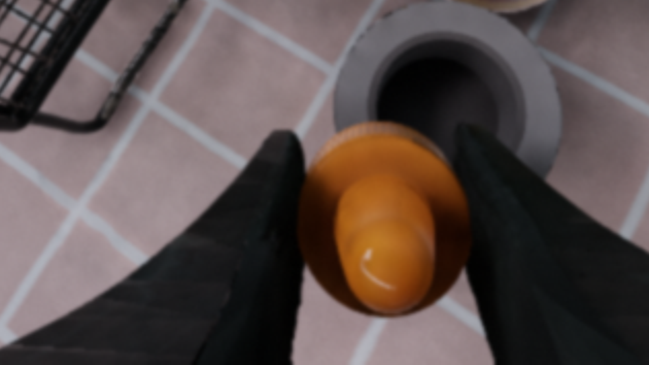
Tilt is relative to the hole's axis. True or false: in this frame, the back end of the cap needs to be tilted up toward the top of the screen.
True

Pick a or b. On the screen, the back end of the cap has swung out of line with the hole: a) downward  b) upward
a

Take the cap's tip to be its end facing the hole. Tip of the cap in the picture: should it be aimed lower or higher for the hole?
lower

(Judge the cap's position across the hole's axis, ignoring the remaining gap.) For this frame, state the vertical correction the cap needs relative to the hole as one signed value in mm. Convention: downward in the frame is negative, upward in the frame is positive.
+20.1 mm

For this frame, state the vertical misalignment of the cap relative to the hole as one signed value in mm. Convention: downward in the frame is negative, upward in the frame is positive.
-20.1 mm

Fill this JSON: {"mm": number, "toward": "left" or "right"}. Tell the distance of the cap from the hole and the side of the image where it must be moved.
{"mm": 15.7, "toward": "right"}

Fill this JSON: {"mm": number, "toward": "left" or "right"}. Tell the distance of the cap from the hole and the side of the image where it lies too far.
{"mm": 15.7, "toward": "left"}

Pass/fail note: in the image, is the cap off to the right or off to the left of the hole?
Off to the left
